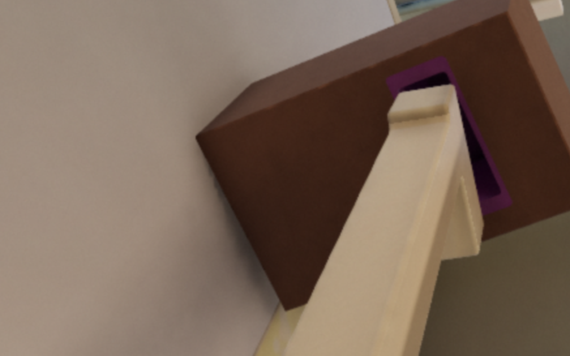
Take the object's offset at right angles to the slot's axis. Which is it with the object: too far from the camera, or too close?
Too close to the camera, 7 mm.
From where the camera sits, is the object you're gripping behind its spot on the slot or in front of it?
In front
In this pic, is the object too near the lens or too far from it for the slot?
Too near
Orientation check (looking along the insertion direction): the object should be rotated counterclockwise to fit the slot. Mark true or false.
True
